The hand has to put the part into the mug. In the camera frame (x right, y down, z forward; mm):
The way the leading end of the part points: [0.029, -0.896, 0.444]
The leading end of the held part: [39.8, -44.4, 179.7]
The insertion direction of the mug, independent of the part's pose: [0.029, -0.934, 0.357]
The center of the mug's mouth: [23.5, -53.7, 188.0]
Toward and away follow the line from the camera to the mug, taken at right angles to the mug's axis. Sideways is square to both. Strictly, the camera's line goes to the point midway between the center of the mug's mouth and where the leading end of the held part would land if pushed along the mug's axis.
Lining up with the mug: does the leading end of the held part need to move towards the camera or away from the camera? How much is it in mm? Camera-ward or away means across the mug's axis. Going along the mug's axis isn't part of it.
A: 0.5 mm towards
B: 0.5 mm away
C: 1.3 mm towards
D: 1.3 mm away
D
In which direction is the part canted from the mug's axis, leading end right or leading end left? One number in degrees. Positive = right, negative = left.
-1
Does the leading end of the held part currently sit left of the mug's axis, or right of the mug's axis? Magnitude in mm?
right, 17.2 mm
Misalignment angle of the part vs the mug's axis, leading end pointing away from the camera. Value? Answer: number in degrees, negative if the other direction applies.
5
